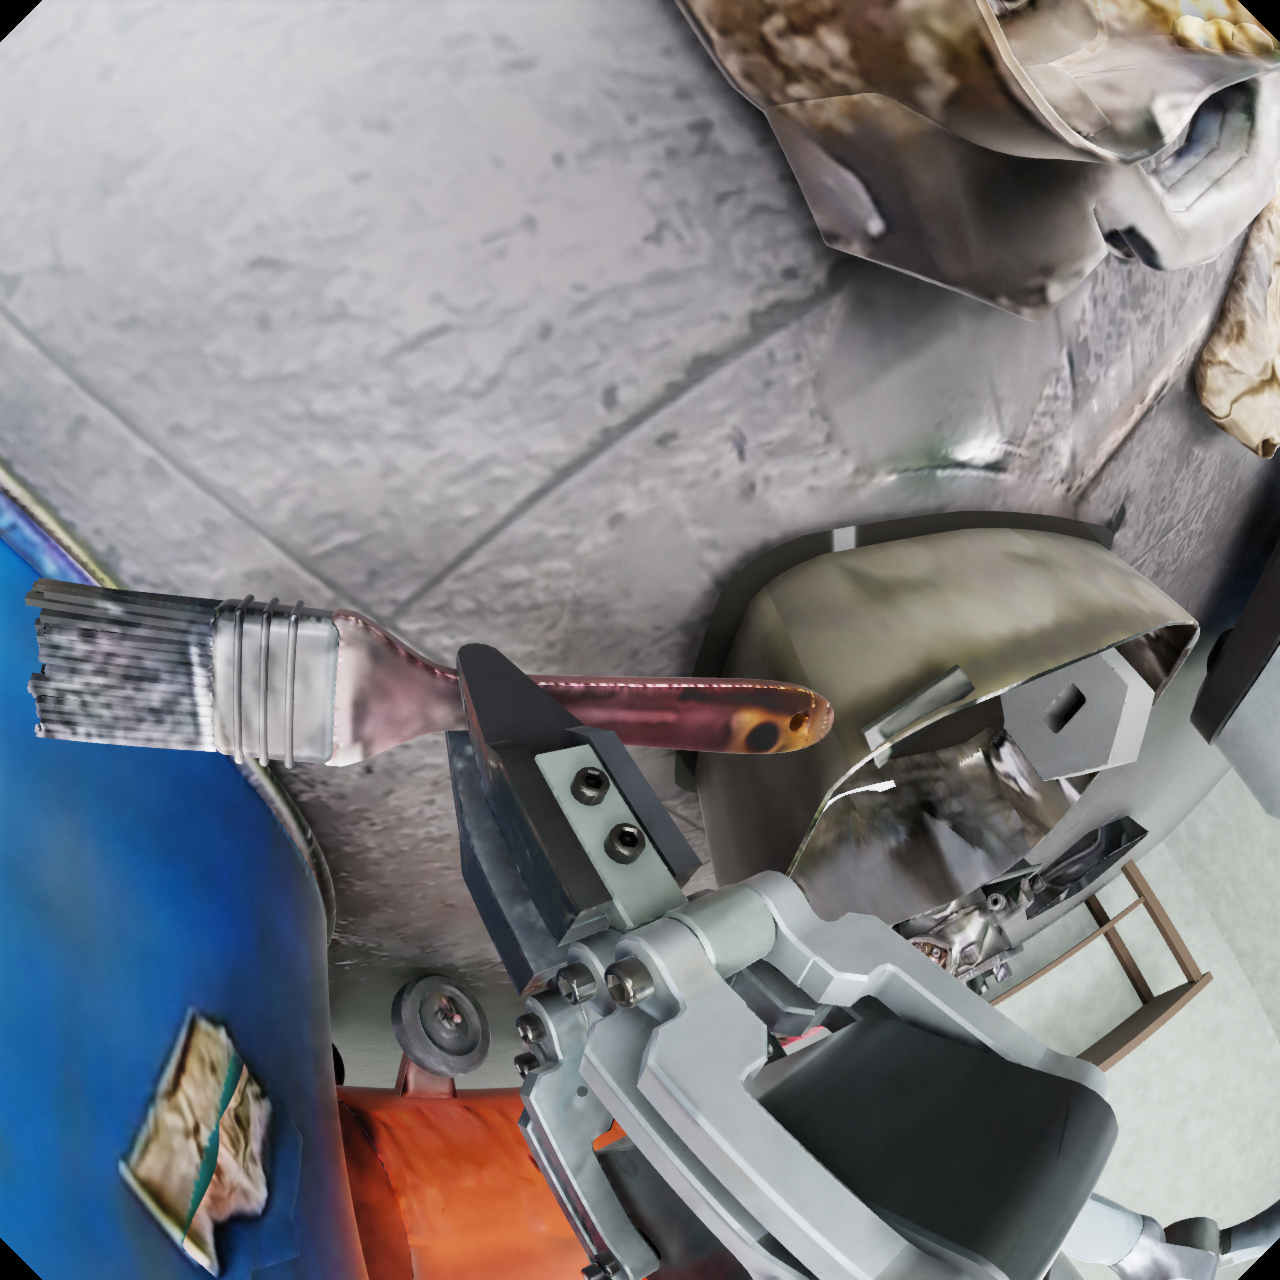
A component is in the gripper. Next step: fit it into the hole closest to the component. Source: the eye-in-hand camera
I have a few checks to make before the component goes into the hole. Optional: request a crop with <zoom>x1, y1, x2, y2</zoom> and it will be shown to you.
<zoom>530, 440, 1280, 1190</zoom>
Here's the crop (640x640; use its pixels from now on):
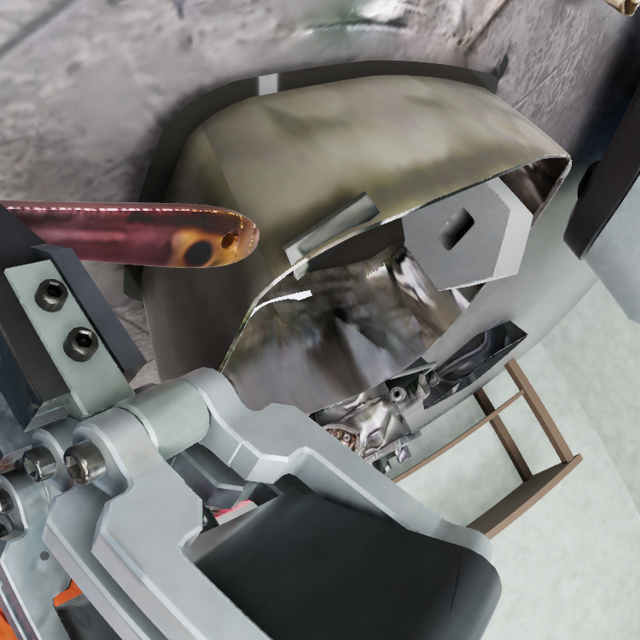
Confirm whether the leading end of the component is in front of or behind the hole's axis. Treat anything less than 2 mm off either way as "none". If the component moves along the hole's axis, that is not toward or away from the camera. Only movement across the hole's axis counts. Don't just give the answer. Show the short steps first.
Leading end at [252, 238], hole at [455, 228]
Gap along the axis ≈ 163.4 mm
Pushed straight in, it lands at [454, 247]
Its miss has a component of 0.7 px toward the viewer
Scale that way ≈ 1.56 px/mm
Offset = 0.7 / 1.56 = 0.4 mm
=> none
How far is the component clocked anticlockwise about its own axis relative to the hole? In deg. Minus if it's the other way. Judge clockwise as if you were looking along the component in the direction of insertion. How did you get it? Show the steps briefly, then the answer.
Across its leading end, its midline runs from [248, 249] to [256, 226]
Matched to the hole, that would run from [246, 246] to [259, 229]
So it's rolled about 23° anticlockwise
=> 23
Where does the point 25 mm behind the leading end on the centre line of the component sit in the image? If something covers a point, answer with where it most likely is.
[191, 236]
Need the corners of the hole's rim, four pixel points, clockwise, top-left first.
[461, 204], [475, 221], [448, 252], [434, 235]
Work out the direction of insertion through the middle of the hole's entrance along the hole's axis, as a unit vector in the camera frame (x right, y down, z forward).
[0.89, 0.12, 0.45]
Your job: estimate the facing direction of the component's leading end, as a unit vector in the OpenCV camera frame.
[0.89, 0.10, 0.45]
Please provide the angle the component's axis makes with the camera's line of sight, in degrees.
45
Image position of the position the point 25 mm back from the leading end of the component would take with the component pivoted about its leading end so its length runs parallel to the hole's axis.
[191, 234]
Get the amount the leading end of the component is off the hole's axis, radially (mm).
9.9
